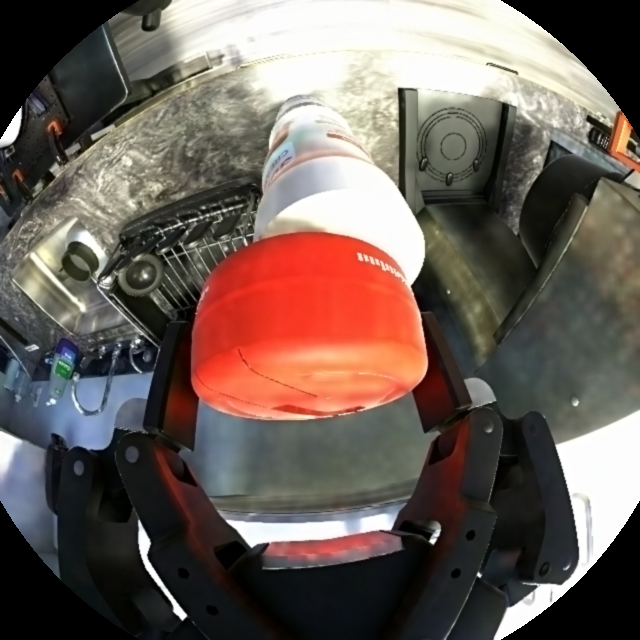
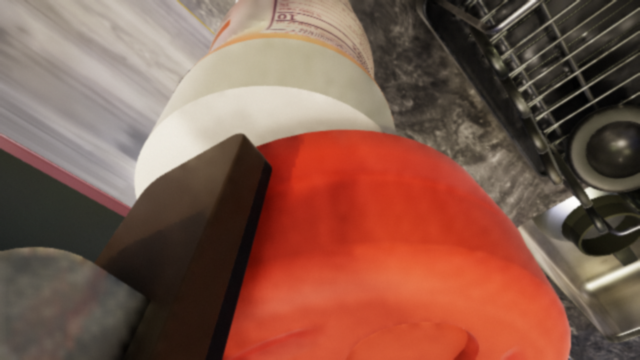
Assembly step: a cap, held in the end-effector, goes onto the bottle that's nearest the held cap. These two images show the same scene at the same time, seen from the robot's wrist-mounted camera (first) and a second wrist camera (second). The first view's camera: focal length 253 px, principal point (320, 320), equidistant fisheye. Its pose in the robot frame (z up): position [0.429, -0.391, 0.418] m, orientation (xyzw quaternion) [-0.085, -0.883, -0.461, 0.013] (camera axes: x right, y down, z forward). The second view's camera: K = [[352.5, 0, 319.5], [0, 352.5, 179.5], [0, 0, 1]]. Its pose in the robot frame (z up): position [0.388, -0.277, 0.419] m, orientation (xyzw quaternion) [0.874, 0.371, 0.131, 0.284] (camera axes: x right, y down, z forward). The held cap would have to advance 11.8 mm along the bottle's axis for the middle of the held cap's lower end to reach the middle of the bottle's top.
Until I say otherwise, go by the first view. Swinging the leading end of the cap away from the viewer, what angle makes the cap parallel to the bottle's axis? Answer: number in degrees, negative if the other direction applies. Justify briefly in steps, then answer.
If it were straight, the cap would be seen about 53° from end-on
It's seen about 58° from end-on
Its back end leans 58 - 53 = 5° away from the viewer, so its leading end points toward the viewer
=> 5
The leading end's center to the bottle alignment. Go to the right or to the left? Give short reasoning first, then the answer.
Leading end at (304, 313), bottle at (339, 273)
Gap along the axis ≈ 11.8 mm
Pushed straight on, it lands at (302, 289)
Its miss has a component of 39.4 px to the left
Scale that way ≈ 2.64 px/mm
Offset = 39.4 / 2.64 = 14.9 mm
=> right
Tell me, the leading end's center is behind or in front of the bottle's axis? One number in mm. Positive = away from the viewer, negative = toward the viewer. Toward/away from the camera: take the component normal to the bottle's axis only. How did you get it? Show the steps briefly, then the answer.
The first view: leading end at (304, 313), bottle at (339, 273)
The second view: leading end at (332, 265), bottle at (275, 209)
Let g be the gap along the axis, d the offset away from the first view's camera, and s the offset to the right in the first view
s ≈ -14.9 mm
In the first view it looks 11.1 mm out along the axis: 0.71 g + 0.7 d + 0.08 s = 11.1
In the second view it looks 11.6 mm out along the axis: 0.66 g - 0.58 d - 0.47 s = 11.6
Solving: g = 11.8 mm, d = 5.5 mm
=> 5.5
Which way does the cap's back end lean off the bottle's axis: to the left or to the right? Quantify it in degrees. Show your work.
Leading end at (304, 313)
30 mm back along its center line: (311, 396)
If it were straight, that would be at (311, 393)
The difference has a component of 1.4 px to the left
At about 3.28 px/mm, that's 1.4 / 3.28 = 0.4 mm
Its back end leans asin(0.4 / 30) = 1° that way, so its leading end points to the right
=> 1° left
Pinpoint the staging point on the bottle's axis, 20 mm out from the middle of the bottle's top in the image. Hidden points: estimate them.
(349, 317)
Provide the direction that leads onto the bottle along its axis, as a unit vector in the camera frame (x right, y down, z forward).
[-0.10, -0.81, 0.58]
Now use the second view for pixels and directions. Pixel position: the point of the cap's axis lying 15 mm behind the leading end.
(341, 320)
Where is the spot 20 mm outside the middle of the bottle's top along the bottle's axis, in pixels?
(267, 273)
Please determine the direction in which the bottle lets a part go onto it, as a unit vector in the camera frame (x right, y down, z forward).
[-0.02, -0.59, 0.80]
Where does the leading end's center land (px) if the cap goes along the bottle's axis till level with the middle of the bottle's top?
(330, 230)
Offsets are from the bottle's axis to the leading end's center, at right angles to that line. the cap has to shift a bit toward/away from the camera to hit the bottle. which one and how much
toward, 6.8 mm
